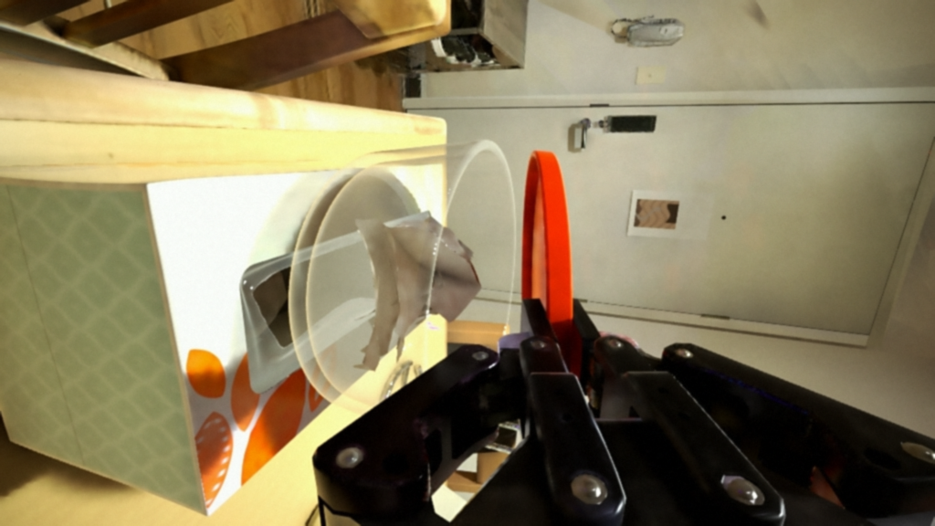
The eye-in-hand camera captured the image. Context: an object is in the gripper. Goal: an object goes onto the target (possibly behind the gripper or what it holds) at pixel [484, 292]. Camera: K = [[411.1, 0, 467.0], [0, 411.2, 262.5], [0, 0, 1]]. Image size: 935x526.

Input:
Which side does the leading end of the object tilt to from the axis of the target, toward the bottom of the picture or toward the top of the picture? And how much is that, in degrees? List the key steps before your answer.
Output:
Leading end at [529, 299]
10 mm back along its center line: [548, 300]
If it were straight, that would be at [547, 302]
The difference has a component of 2.3 px toward the top of the picture
At about 1.84 px/mm, that's 2.3 / 1.84 = 1.2 mm
Its rear end leans asin(1.2 / 10) = 7° that way, so its leading end points toward the bottom of the picture
Answer: 7 degrees down
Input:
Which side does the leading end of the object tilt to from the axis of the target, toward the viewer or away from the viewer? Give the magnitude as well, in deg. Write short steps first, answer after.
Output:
If it were straight, the object would be seen about 82° from end-on
It's seen about 94° from end-on
Its rear end leans 94 - 82 = 12° away from the viewer, so its leading end points toward the viewer
Answer: 12 degrees toward
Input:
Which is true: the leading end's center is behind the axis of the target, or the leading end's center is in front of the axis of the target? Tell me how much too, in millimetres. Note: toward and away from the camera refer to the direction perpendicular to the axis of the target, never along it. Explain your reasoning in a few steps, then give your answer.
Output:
Leading end at [529, 299], target at [484, 292]
Gap along the axis ≈ 20.2 mm
Pushed straight on, it lands at [494, 295]
Its miss has a component of 9.9 px away from the viewer
Scale that way ≈ 0.45 px/mm
Offset = 9.9 / 0.45 = 22.0 mm
Answer: 22.0 mm behind
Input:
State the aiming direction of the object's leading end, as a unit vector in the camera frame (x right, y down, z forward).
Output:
[-1.00, 0.00, 0.07]
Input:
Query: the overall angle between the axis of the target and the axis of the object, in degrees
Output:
15
